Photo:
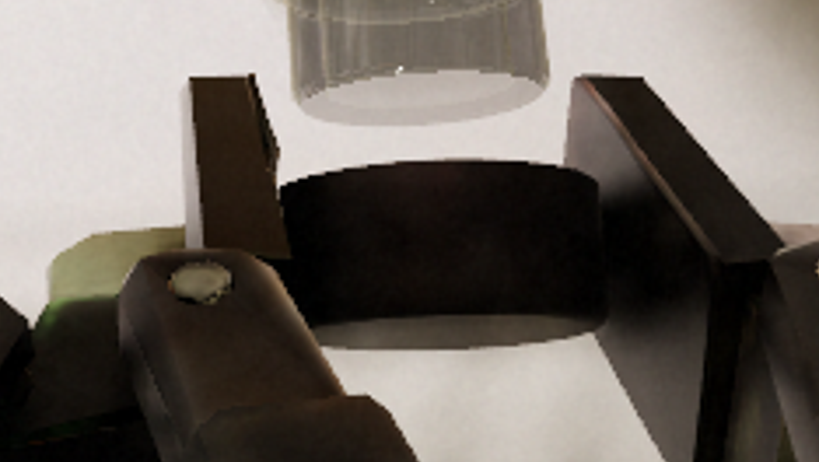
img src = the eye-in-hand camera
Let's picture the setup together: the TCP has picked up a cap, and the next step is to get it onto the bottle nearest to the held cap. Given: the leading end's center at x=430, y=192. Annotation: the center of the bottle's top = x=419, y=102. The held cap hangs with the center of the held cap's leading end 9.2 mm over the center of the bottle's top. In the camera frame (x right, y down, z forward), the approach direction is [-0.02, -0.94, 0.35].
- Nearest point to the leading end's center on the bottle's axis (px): x=427, y=198
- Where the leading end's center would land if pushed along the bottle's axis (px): x=422, y=94
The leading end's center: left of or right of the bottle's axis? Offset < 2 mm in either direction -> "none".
none
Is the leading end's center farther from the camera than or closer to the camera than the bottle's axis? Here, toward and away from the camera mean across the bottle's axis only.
Closer
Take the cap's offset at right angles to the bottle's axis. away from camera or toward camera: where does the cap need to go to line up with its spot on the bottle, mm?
away from camera, 3 mm
